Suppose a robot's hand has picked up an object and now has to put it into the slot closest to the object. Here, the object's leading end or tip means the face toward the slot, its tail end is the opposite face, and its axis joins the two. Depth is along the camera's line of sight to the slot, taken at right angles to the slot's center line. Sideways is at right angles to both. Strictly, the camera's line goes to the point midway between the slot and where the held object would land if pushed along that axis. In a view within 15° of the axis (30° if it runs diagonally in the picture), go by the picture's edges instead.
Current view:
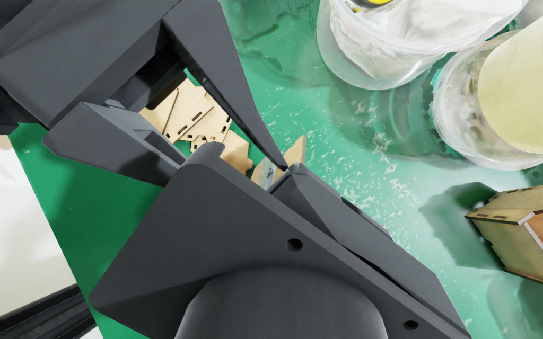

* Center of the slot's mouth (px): (267, 188)
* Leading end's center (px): (275, 180)
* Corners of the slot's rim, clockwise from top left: (269, 167), (274, 170), (263, 217), (257, 212)
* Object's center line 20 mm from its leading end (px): (293, 162)
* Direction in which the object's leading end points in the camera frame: [-0.61, 0.64, 0.48]

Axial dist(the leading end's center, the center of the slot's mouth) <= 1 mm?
No
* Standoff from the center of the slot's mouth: 6 mm
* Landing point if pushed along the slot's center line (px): (270, 185)

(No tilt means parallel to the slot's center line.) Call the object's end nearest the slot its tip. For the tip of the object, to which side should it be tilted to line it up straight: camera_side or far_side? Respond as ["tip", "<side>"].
["tip", "camera_side"]

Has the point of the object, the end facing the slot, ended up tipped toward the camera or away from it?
Away from it

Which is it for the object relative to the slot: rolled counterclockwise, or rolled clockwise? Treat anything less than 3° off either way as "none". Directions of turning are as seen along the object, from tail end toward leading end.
none

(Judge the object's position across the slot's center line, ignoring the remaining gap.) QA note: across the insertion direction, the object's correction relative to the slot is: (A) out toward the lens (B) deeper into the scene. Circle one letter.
A
